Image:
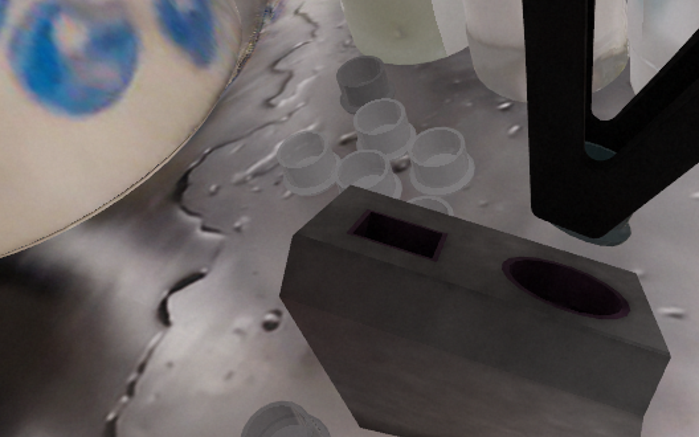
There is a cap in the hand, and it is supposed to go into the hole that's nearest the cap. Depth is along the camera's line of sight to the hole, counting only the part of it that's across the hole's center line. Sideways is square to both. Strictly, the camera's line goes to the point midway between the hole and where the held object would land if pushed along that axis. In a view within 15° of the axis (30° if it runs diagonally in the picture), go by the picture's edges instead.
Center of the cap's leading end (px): (577, 215)
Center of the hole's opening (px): (565, 285)
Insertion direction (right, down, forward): [-0.25, 0.91, 0.33]
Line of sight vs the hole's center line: 71°
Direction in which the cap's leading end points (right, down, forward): [-0.32, 0.80, 0.51]
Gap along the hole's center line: 0.0128 m
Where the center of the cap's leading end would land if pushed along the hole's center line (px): (558, 268)
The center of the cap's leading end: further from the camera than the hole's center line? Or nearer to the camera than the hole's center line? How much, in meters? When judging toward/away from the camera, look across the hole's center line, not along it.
0.0092 m further
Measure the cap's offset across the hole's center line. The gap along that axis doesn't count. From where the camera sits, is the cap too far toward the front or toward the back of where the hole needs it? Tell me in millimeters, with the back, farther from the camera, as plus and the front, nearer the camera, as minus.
+9.2 mm
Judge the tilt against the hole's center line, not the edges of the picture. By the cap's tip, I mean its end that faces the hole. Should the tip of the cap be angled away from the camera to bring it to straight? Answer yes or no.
no
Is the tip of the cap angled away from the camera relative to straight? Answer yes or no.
yes
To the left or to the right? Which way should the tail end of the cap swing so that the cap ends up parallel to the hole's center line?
Left
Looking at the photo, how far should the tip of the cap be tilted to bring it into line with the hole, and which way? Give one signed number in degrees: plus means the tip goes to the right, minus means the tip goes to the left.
8°
